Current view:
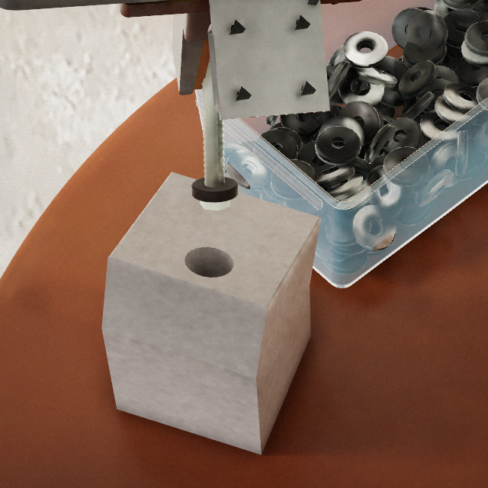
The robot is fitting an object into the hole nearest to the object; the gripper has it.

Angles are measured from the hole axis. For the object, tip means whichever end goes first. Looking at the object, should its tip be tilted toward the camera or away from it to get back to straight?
away

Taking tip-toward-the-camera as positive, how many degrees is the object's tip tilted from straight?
14 degrees

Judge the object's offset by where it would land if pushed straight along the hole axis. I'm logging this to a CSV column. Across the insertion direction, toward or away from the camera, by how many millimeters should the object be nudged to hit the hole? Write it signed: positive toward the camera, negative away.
-8.2

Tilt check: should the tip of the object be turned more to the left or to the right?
left

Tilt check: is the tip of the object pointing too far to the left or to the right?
right

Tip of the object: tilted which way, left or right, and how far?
8° to the right
